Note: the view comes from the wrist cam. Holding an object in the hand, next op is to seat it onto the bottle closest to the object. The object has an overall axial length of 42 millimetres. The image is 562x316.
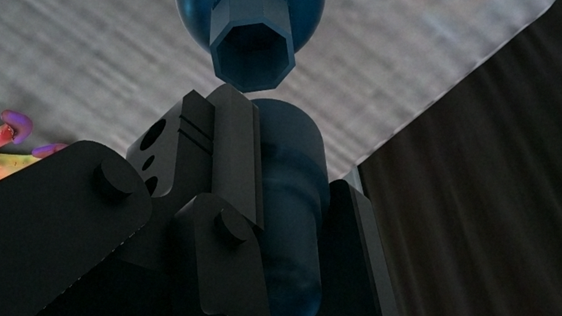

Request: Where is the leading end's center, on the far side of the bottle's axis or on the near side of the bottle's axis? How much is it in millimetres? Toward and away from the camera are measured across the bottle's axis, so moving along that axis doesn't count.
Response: 9 mm to the far side
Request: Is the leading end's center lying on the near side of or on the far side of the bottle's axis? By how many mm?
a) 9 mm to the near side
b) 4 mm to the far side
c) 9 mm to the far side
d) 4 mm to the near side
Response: c
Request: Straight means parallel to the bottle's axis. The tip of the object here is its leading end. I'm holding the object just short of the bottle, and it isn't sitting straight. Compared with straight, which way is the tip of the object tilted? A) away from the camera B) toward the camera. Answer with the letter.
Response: B
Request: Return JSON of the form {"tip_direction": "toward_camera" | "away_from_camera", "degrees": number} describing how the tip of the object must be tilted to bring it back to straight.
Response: {"tip_direction": "away_from_camera", "degrees": 1.8}
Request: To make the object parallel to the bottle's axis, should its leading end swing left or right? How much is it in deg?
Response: 0.6 deg left
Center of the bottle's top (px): (253, 55)
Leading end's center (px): (264, 149)
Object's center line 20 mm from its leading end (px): (266, 215)
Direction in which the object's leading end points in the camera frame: [-0.05, -0.58, 0.81]
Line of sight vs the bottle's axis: 27.3 deg
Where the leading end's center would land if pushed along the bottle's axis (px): (260, 92)
